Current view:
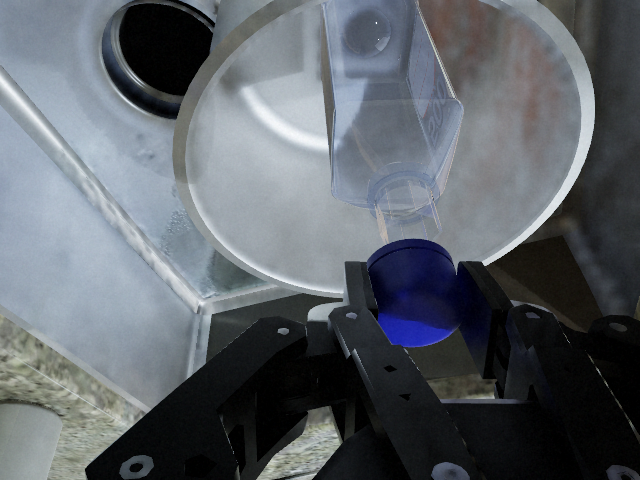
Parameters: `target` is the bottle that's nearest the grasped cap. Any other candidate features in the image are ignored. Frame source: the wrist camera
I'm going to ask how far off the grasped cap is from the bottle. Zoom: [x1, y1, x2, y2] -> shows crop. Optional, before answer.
[280, 90, 530, 340]
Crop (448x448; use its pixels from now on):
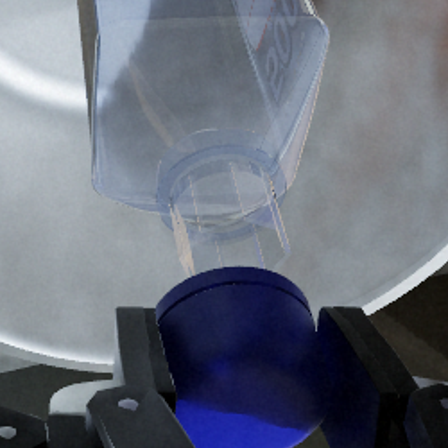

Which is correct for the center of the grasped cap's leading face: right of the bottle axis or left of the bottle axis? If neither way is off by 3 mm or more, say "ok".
left

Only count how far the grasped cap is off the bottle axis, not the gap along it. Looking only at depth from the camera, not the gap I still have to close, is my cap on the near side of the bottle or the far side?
It's on the near side.

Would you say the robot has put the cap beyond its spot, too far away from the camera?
No

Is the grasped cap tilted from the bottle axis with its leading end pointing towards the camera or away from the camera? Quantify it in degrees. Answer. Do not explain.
7° away

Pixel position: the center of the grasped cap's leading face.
[229, 327]

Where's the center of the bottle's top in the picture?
[235, 256]

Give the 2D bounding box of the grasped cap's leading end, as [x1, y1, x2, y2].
[148, 266, 310, 381]

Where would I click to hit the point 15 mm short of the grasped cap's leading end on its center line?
[240, 385]

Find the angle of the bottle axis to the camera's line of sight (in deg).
49

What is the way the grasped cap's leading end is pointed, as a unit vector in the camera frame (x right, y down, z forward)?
[-0.01, -0.66, 0.76]

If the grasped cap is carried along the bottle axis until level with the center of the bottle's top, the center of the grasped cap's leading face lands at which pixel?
[204, 211]

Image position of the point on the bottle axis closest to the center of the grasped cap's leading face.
[261, 370]
